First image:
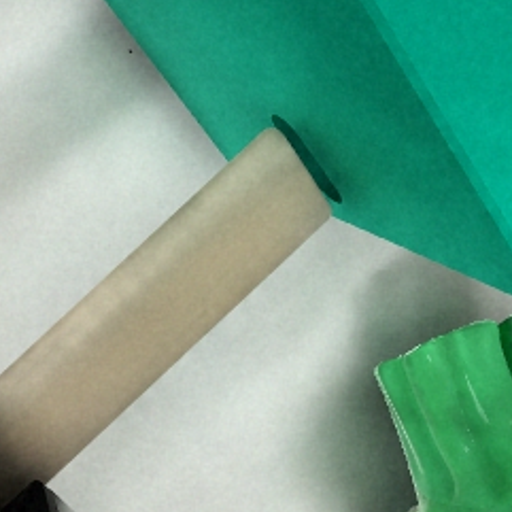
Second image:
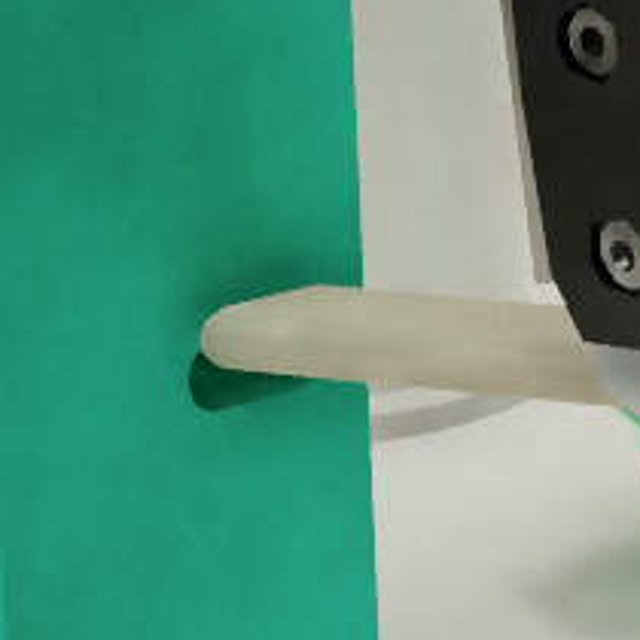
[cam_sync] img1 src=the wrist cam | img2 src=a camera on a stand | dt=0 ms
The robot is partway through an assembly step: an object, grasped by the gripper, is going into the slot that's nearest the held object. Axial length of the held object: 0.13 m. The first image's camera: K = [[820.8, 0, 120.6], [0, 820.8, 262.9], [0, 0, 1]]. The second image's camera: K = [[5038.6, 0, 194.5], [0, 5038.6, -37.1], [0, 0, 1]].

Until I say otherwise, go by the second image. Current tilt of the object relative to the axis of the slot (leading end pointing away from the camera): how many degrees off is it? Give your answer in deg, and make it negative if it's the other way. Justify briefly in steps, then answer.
If it were straight, the object would be seen about 45° from end-on
It's seen about 41° from end-on
Its rear end leans 45 - 41 = 4° nearer to the camera, so its leading end points further from the camera
=> 4
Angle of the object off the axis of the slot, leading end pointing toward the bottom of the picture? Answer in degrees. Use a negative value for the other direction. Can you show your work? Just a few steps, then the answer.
Leading end at [263, 325]
30 mm back along its center line: [540, 346]
If it were straight, that would be at [553, 383]
The difference has a component of 33.5 px toward the top of the picture
At about 14.08 px/mm, that's 33.5 / 14.08 = 2.4 mm
Its rear end leans asin(2.4 / 30) = 5° that way, so its leading end points toward the bottom of the picture
=> 5
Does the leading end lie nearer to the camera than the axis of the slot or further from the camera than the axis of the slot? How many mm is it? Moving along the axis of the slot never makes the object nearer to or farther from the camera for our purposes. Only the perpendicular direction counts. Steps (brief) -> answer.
The second image: leading end at [263, 325], slot at [259, 364]
The first image: leading end at [303, 169], slot at [307, 160]
Let g be the gap along the axis, d the offset away from the second image's camera, and s the offset downward in the second image
s ≈ -3.0 mm
In the second image it looks -0.3 mm out along the axis: 0.7 g + 0.71 d = -0.3
In the first image it looks 1.0 mm out along the axis: 0.96 g + 0.19 d + 0.18 s = 1.0
Solving: g = 2.1 mm, d = -2.5 mm
=> nearer, 2.5 mm
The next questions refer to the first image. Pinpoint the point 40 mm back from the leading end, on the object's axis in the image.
[53, 406]
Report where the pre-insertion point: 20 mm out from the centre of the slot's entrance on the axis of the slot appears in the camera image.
[186, 270]
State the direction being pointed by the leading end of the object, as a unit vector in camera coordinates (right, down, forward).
[0.73, -0.68, 0.12]
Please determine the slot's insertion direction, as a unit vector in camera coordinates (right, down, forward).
[0.74, -0.67, 0.02]
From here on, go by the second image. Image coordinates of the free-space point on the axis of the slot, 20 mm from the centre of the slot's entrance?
[446, 403]
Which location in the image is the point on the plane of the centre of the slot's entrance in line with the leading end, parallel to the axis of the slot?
[245, 321]
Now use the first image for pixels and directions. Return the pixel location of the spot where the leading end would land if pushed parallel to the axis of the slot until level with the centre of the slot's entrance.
[316, 157]
